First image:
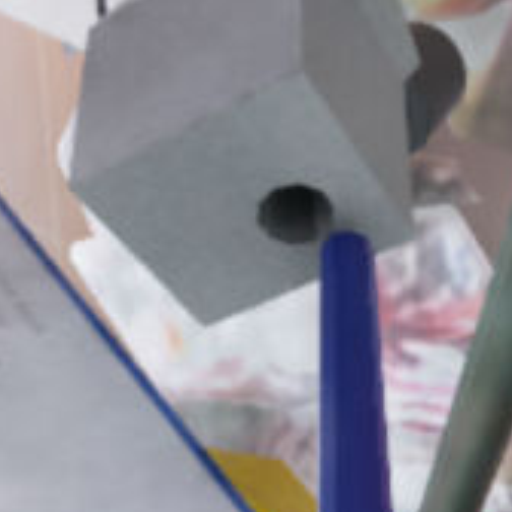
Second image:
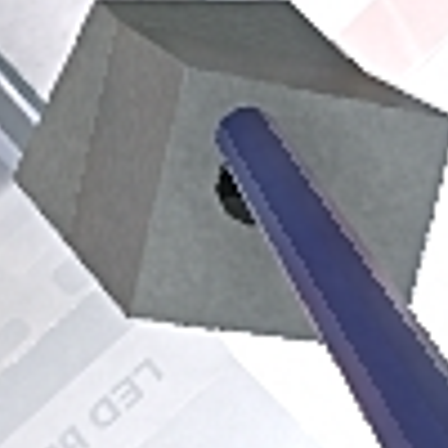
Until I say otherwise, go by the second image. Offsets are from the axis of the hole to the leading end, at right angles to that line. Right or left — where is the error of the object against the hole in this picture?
Left
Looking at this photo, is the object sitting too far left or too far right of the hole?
It's sitting too far left.
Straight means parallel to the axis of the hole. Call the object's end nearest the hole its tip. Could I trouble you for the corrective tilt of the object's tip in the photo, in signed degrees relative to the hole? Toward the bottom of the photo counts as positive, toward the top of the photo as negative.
+6°
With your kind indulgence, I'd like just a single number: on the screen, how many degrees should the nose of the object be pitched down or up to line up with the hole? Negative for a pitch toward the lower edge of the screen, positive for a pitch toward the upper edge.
-6°
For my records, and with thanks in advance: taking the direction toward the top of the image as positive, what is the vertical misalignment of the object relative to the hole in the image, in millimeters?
+7.3 mm
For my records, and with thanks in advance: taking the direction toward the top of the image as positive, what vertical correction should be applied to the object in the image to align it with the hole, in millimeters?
-7.3 mm
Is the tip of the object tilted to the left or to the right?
The tip is tilted to the right.
